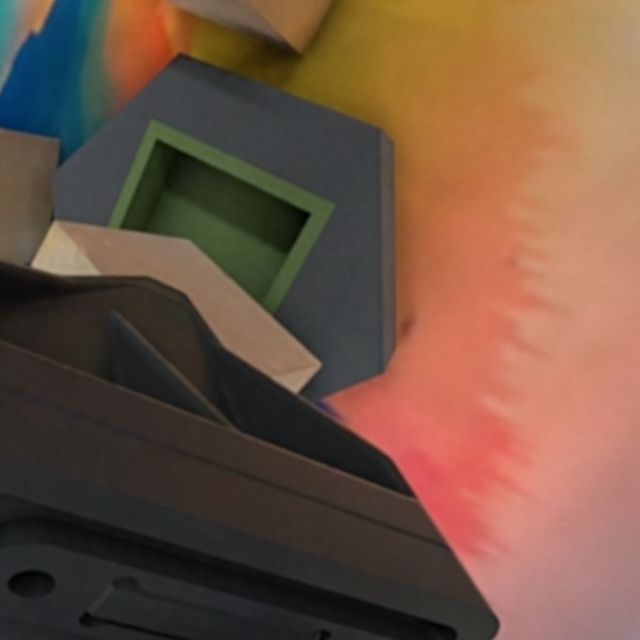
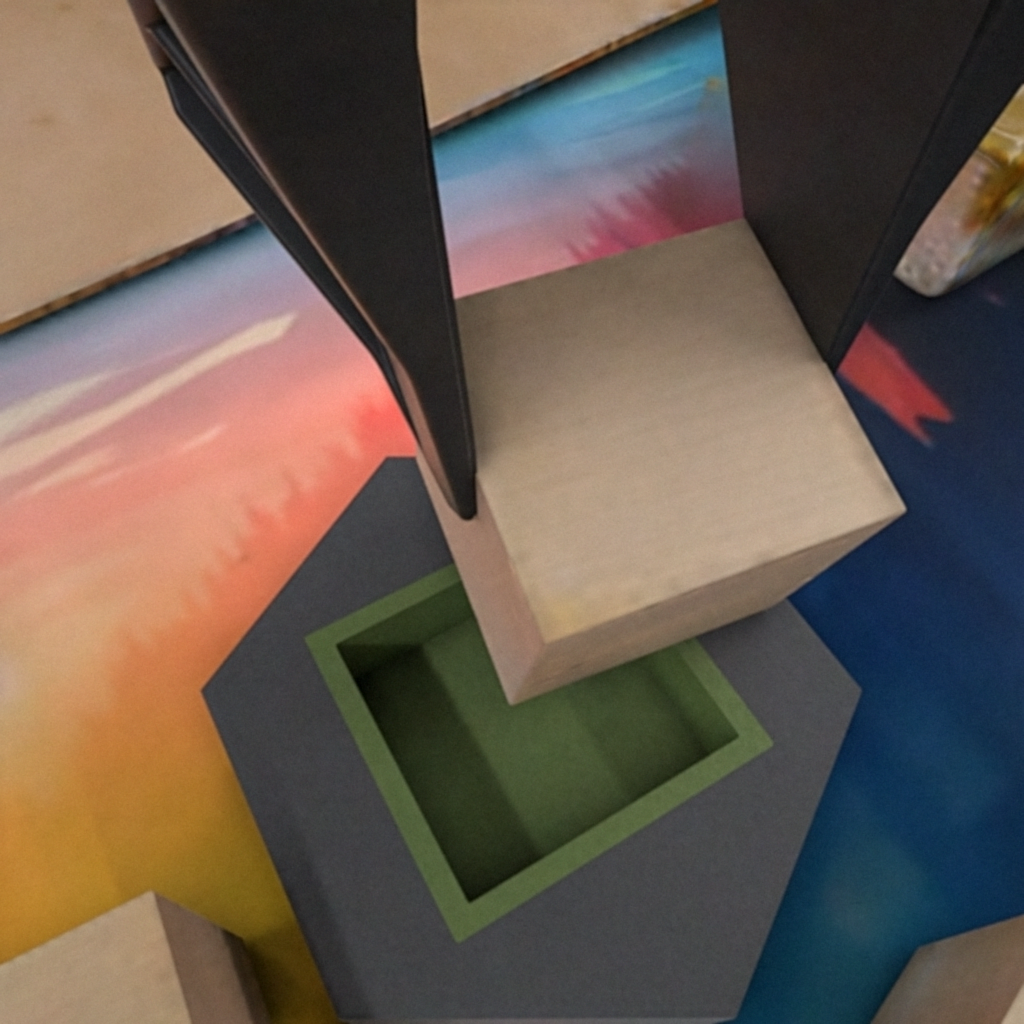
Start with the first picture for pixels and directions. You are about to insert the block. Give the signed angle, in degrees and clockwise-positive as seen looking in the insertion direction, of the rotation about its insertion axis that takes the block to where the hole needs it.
-9°

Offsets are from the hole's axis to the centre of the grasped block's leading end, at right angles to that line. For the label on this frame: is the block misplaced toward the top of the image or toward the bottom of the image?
Bottom

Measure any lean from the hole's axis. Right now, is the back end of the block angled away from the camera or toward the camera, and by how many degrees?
Away from the camera, 6 degrees

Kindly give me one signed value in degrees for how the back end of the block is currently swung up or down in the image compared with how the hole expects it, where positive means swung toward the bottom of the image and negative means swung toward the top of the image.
-10°

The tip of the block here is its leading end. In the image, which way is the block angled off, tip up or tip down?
Tip down

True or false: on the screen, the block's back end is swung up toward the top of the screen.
True
